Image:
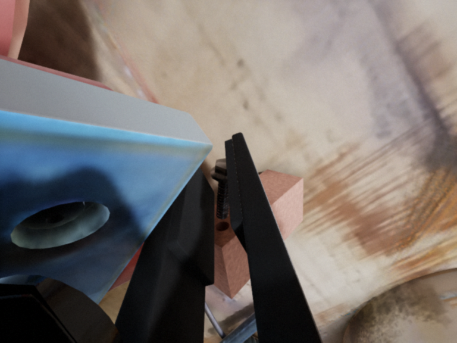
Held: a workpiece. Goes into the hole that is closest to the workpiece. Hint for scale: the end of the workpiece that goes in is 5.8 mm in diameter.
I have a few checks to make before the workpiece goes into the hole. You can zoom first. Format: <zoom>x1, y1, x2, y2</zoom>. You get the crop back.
<zoom>170, 150, 270, 250</zoom>
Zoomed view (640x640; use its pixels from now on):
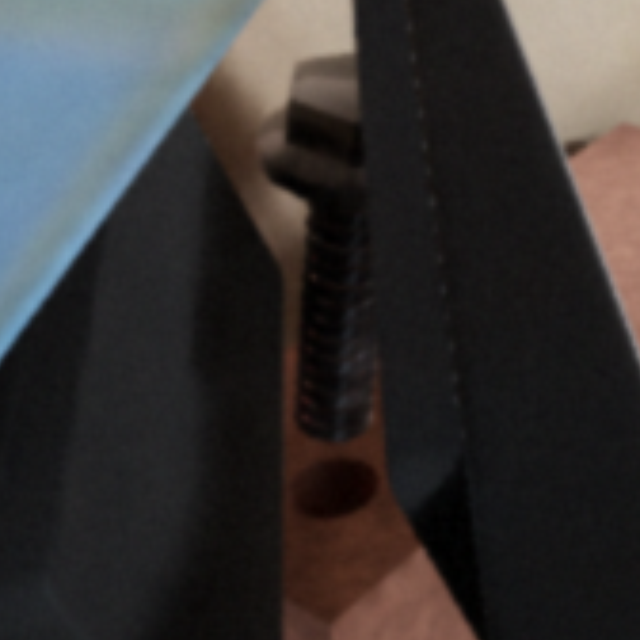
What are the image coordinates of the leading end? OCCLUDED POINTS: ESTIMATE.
(331, 423)
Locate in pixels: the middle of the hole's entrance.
(333, 487)
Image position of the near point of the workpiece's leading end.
(336, 451)
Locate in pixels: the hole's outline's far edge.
(328, 459)
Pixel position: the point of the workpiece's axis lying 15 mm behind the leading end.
(345, 251)
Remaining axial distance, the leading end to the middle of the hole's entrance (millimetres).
2 mm
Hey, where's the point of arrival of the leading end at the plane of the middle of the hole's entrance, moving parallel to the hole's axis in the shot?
(336, 449)
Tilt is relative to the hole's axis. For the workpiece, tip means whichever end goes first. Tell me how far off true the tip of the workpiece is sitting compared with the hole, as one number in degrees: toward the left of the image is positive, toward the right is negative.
11°
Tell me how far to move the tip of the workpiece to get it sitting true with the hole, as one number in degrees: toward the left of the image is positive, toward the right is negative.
-11°
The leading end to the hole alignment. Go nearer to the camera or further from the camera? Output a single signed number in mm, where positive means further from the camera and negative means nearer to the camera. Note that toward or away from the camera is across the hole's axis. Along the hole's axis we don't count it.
-4
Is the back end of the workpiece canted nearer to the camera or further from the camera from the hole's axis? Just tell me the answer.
Nearer
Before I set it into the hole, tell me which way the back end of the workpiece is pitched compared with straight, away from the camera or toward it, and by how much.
Toward the camera by 6°
